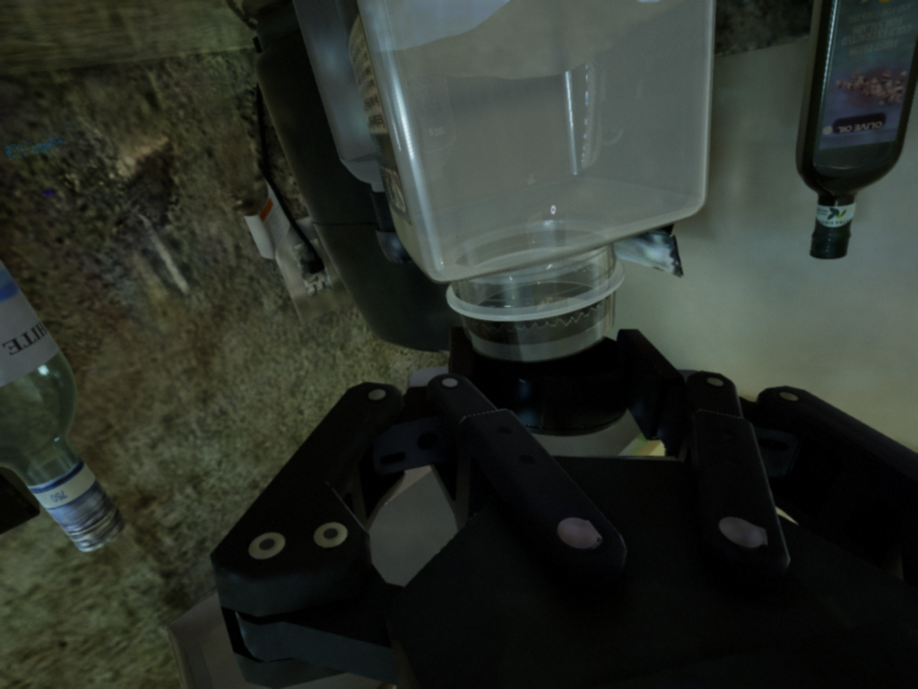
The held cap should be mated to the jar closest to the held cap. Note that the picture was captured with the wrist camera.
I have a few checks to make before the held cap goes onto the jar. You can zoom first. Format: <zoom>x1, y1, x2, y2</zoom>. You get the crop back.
<zoom>370, 170, 700, 500</zoom>
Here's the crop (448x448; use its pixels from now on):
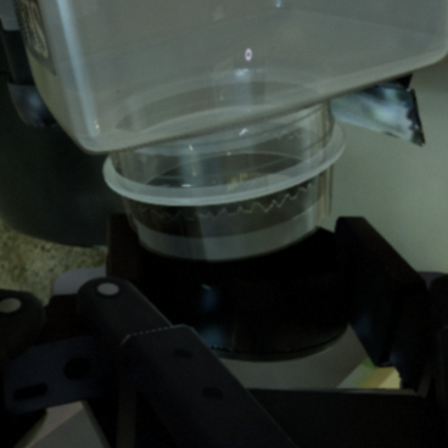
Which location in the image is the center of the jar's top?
[228, 211]
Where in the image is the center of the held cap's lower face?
[242, 240]
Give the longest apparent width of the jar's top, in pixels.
202
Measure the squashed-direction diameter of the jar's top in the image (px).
88
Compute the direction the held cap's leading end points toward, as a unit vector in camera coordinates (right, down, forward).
[0.02, -0.95, -0.32]
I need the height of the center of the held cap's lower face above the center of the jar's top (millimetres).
8.1
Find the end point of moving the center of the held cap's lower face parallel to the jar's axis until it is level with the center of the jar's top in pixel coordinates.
[239, 211]
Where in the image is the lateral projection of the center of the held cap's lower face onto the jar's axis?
[231, 239]
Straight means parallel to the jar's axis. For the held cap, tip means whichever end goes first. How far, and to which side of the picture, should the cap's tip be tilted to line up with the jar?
12° to the left
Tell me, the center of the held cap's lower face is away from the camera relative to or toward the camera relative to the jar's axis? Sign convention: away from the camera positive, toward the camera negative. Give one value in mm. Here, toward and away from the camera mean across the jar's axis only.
-1.3
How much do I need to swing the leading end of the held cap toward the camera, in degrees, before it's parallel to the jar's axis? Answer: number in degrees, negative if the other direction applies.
10
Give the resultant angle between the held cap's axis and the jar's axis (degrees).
15
